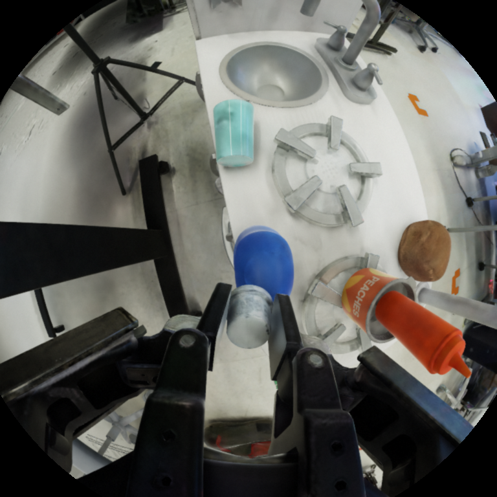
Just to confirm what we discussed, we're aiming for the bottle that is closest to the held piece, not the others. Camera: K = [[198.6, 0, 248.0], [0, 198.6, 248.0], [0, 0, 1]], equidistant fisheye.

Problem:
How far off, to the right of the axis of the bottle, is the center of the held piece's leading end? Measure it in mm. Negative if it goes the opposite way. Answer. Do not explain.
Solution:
-12.4
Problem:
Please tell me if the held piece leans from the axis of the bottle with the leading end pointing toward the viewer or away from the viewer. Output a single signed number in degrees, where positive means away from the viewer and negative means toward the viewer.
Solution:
-10
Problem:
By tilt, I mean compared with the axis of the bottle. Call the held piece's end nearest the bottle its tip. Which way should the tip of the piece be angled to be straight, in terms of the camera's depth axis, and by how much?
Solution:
Away from the camera, 10°
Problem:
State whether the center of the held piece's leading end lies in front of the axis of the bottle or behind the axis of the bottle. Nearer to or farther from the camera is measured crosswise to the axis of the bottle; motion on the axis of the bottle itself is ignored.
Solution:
behind
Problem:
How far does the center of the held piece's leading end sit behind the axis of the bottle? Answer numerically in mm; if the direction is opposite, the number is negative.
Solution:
7.4
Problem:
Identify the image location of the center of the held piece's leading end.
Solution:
(249, 305)
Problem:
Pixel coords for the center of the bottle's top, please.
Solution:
(267, 283)
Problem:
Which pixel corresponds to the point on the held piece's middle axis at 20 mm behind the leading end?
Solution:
(248, 327)
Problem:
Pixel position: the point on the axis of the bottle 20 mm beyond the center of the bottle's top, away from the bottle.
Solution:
(271, 292)
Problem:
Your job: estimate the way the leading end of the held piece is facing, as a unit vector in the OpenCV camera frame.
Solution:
[0.02, -0.23, 0.97]
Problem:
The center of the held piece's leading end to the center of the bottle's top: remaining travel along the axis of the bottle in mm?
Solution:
Unclear from nearly end-on: about 2 to 15 mm. A side view would help.
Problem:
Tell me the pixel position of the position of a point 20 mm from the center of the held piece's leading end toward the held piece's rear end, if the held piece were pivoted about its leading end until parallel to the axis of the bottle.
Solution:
(250, 320)
